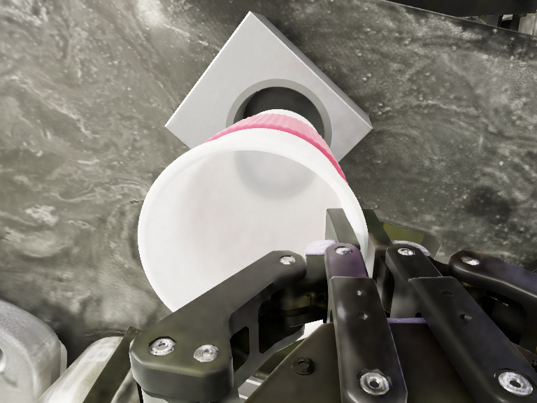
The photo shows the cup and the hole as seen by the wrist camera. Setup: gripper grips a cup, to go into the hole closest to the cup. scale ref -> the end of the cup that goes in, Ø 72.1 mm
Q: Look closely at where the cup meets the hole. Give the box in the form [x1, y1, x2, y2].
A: [110, 0, 430, 320]
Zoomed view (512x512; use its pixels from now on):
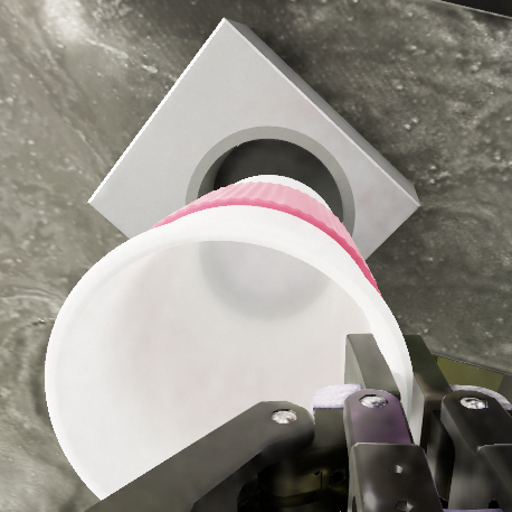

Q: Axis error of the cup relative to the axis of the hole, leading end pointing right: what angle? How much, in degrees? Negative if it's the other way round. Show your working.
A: Leading end at [268, 247]
50 mm back along its center line: [260, 277]
If it were straight, that would be at [250, 278]
The difference has a component of 10.3 px right
At about 2.44 px/mm, that's 10.3 / 2.44 = 4.2 mm
Its rear end leans asin(4.2 / 50) = 5° that way, so its leading end points left
Answer: -5

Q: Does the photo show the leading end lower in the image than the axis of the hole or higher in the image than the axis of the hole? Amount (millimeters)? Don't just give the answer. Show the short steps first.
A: Leading end at [268, 247], hole at [268, 215]
Gap along the axis ≈ 12.0 mm
Pushed straight in, it lands at [272, 241]
Its miss has a component of 24.9 px down in the image
Scale that way ≈ 2.0 px/mm
Offset = 24.9 / 2.0 = 12.4 mm
Answer: 12.4 mm lower

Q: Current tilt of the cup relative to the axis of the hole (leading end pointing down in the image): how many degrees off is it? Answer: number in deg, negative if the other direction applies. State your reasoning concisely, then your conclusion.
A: Leading end at [268, 247]
50 mm back along its center line: [260, 277]
If it were straight, that would be at [250, 278]
The difference has a component of 2.2 px up in the image
At about 2.36 px/mm, that's 2.2 / 2.36 = 0.9 mm
Its rear end leans asin(0.9 / 50) = 1° that way, so its leading end points down in the image
Answer: 1
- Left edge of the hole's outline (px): [195, 213]
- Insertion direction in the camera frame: [0.17, -0.37, 0.91]
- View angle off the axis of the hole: 15°
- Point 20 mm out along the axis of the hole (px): [261, 225]
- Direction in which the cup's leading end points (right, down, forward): [0.09, -0.35, 0.93]
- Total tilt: 5°
